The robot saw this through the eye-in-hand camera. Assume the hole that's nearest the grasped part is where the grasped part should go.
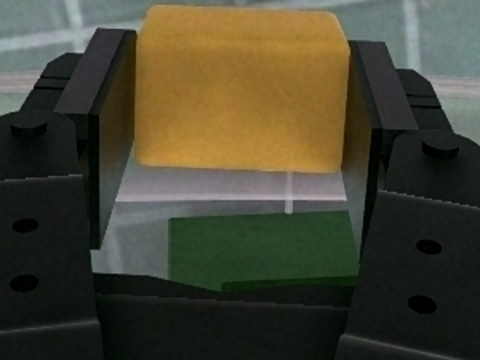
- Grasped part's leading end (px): [237, 147]
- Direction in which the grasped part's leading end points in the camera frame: [-0.04, 0.98, 0.20]
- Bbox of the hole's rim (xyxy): [219, 273, 432, 352]
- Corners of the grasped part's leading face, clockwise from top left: [146, 121], [328, 128], [341, 177], [133, 168]
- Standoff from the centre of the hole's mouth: 32.6 mm

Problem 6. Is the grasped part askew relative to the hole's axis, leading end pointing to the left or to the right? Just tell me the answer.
Left

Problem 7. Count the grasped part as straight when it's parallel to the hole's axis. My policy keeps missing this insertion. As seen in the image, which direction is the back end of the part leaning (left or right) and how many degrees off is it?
Right, 3.1 degrees
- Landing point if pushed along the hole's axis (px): [239, 308]

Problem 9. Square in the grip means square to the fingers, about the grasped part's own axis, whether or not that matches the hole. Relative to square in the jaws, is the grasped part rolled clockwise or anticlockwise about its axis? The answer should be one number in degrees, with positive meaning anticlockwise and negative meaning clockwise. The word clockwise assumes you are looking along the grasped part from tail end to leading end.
1.2

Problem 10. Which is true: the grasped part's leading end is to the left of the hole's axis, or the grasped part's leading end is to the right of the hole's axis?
Left

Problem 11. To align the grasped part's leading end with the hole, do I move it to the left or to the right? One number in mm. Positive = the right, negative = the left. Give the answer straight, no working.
15.2
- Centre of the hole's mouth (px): [319, 310]

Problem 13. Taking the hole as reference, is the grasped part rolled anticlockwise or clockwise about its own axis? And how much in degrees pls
4.3° clockwise
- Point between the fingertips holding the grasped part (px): [237, 97]
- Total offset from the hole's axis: 15.2 mm
